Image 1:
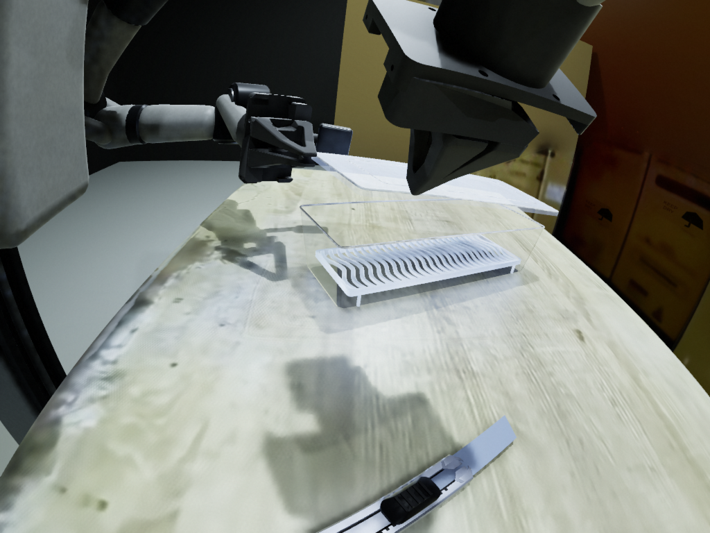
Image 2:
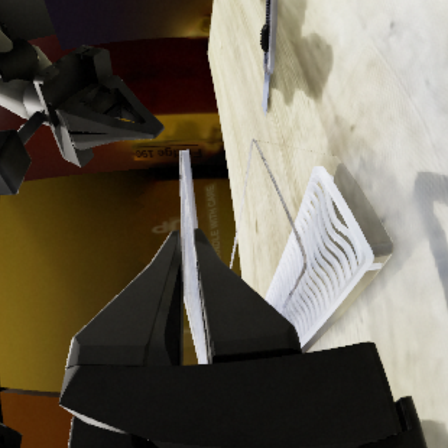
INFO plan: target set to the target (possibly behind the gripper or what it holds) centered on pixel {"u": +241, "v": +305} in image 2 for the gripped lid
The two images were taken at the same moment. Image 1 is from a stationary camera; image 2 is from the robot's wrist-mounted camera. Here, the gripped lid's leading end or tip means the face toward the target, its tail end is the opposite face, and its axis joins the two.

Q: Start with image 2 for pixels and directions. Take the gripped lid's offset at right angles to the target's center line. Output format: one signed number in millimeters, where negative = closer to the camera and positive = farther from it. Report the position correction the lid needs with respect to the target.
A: -12.1
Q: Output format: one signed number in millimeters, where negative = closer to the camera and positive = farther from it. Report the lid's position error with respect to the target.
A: 12.1
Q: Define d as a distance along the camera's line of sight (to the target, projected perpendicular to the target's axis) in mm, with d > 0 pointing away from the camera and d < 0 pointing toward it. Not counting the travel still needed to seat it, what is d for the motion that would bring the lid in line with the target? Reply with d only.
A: -12.1
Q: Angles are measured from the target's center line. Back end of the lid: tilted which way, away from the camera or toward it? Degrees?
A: Away from the camera, 6°
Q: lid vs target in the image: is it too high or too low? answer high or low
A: low
